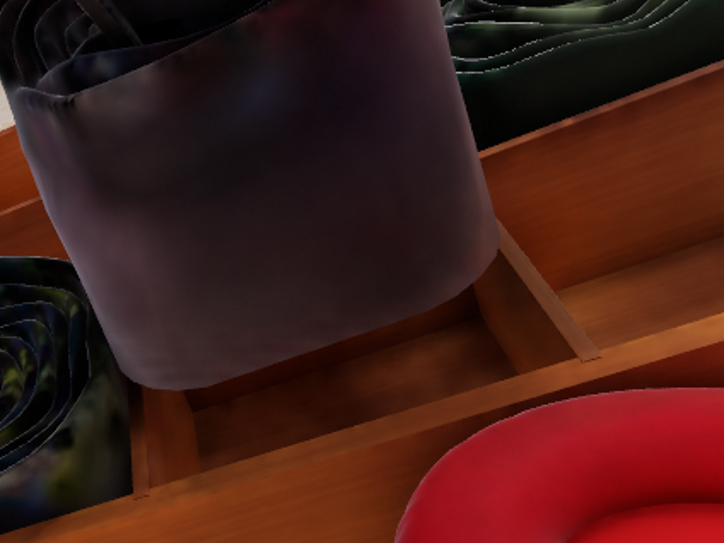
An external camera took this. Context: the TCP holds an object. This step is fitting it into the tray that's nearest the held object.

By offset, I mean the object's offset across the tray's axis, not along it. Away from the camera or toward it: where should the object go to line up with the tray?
Toward it

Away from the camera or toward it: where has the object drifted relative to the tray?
Away from it

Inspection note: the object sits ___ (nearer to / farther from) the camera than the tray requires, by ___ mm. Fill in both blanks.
Farther from, 8.0 mm

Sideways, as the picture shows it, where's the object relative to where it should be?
Too far left

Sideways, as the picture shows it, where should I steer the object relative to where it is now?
Further right

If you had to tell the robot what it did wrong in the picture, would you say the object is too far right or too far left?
I'd say it's too far left.
